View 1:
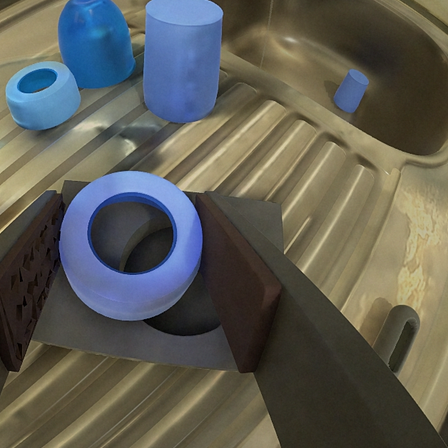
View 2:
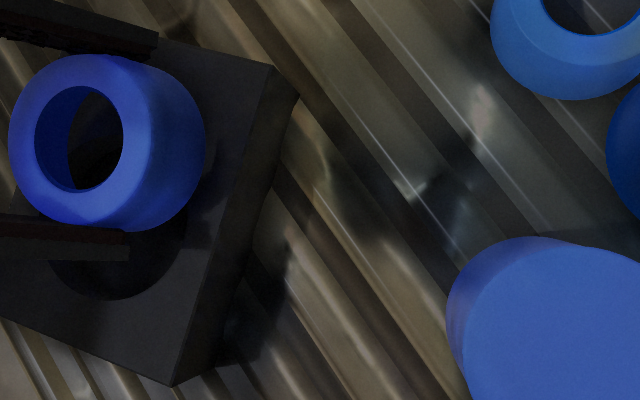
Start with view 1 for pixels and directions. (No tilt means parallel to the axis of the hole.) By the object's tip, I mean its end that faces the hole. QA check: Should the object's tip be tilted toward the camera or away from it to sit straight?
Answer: The tip should be tilted 2° toward the camera.
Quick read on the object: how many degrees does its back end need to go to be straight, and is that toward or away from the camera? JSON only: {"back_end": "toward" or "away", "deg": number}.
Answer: {"back_end": "away", "deg": 2}
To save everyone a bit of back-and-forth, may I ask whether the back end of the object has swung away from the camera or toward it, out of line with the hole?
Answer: Toward
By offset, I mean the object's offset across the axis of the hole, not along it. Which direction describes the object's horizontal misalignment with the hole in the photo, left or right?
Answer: Left
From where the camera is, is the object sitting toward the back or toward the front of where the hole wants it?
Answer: back
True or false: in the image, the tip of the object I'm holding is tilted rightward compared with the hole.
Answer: False
